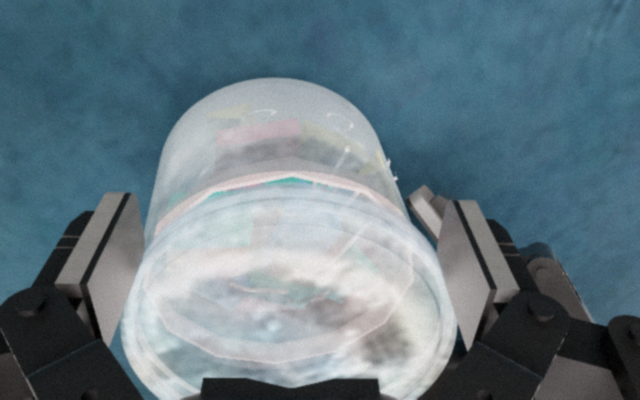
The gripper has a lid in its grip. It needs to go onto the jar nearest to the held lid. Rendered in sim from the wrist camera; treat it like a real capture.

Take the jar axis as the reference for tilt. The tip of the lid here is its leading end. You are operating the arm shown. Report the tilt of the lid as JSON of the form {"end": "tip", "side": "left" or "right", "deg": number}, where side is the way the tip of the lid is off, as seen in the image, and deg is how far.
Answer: {"end": "tip", "side": "right", "deg": 5.1}
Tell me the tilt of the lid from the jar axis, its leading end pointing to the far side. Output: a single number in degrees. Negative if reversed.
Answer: 4.8
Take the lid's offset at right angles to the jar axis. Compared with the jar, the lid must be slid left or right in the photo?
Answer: Left
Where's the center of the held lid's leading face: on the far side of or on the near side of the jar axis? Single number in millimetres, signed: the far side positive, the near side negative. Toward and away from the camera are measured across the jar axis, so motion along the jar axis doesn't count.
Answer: -1
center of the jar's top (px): [282, 284]
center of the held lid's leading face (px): [291, 315]
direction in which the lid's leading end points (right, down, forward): [-0.03, -0.56, 0.83]
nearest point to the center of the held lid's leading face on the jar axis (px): [285, 317]
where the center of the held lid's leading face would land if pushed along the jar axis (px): [288, 282]
